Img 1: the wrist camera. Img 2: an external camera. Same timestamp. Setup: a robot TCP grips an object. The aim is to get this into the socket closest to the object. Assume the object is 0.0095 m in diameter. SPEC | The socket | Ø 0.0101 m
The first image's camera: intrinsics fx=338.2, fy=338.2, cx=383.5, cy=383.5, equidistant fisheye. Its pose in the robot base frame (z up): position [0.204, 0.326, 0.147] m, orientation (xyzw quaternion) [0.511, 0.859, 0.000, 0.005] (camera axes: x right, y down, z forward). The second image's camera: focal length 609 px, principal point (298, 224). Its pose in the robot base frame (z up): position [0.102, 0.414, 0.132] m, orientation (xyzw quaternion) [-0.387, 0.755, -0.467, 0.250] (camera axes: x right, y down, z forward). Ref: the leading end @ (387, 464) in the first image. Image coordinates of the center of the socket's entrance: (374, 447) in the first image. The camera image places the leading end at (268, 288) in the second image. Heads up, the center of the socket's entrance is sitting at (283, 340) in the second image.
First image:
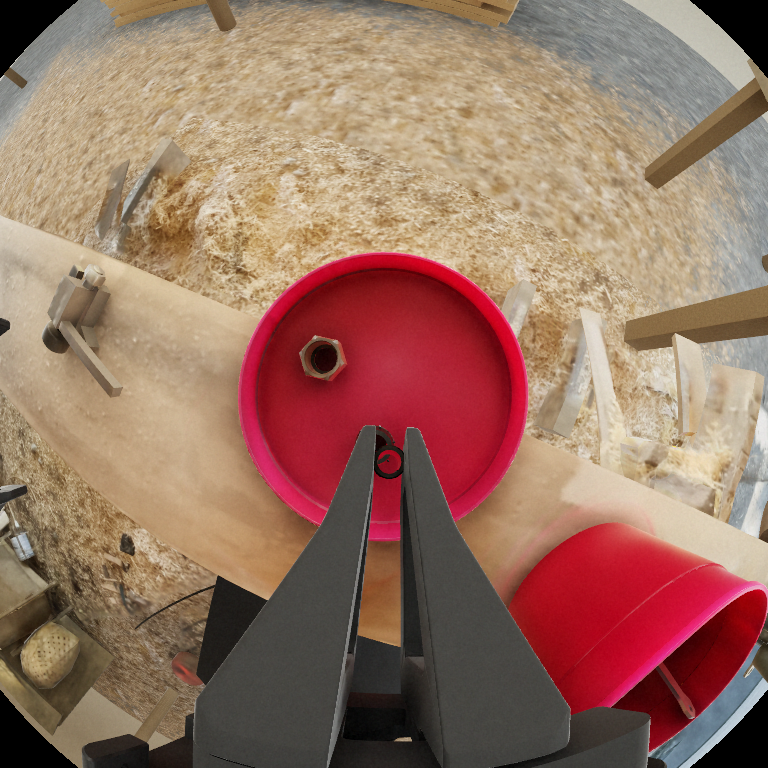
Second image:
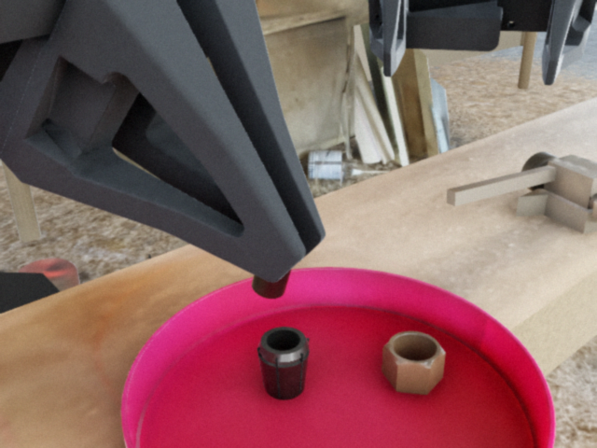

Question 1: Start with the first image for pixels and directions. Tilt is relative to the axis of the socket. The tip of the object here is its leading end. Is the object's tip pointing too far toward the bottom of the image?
Yes
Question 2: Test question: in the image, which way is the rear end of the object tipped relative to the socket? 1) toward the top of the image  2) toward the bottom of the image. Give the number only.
1
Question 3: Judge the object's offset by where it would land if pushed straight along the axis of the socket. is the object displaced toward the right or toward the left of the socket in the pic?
toward the right
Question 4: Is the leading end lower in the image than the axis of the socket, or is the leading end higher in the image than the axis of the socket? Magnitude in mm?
1.5 mm lower
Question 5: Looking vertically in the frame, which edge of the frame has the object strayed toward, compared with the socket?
The bottom edge
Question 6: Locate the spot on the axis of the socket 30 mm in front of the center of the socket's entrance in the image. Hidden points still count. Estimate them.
(370, 466)
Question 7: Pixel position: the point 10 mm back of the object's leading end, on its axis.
(388, 462)
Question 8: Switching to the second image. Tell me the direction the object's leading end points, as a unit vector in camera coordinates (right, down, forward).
[-0.23, 0.80, 0.55]
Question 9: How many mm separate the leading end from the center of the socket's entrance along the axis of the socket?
20.9 mm
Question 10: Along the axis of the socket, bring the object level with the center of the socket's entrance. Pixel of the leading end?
(270, 348)
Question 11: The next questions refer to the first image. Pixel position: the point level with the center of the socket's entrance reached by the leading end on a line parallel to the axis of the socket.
(387, 451)
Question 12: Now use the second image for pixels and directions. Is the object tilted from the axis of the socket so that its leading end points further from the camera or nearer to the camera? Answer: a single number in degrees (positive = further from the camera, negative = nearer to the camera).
+10
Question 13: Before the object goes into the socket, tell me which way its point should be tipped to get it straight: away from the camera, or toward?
Toward
